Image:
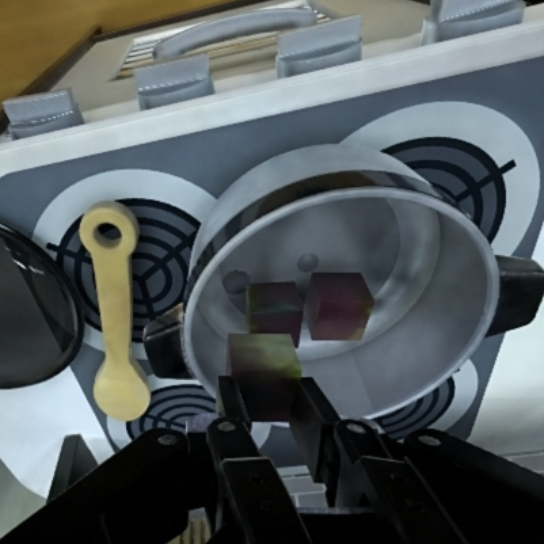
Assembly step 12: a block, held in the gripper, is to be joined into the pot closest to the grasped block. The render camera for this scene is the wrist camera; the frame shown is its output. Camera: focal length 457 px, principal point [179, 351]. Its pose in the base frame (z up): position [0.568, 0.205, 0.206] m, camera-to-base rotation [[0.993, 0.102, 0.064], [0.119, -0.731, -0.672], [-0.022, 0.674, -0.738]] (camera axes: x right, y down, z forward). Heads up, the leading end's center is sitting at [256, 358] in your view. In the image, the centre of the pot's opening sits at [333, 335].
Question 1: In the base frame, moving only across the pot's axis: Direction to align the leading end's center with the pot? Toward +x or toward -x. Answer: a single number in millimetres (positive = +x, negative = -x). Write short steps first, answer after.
Move to the right ≈ 32.4 mm, along [0.90, 0.44, 0.00]
Move further from the camera ≈ 2.7 mm, along [0.44, -0.90, 0.00]
x: 32.4 × 0.9 + 2.7 × 0.44 = 30.3 mm
=> 30.3
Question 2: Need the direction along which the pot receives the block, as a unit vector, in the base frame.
[0.00, 0.00, -1.00]
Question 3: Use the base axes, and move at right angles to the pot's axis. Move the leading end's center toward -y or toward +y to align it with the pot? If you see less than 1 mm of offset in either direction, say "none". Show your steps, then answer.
Move to the right ≈ 32.4 mm, along [0.90, 0.44, 0.00]
Move further from the camera ≈ 2.7 mm, along [0.44, -0.90, 0.00]
y: 32.4 × 0.44 + 2.7 × -0.9 = 11.8 mm
=> +y
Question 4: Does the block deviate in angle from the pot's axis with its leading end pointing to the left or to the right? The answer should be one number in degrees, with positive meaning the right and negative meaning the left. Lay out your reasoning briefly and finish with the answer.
Leading end at [256, 358]
20 mm back along its center line: [262, 389]
If it were straight, that would be at [261, 394]
The difference has a component of 2.1 px to the right
At about 2.63 px/mm, that's 2.1 / 2.63 = 0.8 mm
Its rear end leans asin(0.8 / 20) = 2° that way, so its leading end points to the left
=> -2
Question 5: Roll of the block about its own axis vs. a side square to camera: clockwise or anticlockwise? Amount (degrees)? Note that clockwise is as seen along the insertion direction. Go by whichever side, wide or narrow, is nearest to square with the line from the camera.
13 deg clockwise
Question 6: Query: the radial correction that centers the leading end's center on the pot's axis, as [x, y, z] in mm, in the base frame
[30.2, 11.9, 0.0]
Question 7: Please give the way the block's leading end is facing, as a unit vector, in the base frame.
[0.02, -0.14, -0.99]
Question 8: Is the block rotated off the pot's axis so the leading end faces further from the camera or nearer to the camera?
Further
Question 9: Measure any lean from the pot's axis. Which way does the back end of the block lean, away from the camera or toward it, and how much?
Toward the camera, 8 degrees.
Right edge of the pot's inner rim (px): [491, 298]
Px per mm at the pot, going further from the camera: 1.8
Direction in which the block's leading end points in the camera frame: [0.03, -0.57, 0.82]
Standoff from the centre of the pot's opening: 5.7 mm
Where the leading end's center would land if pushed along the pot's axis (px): [254, 349]
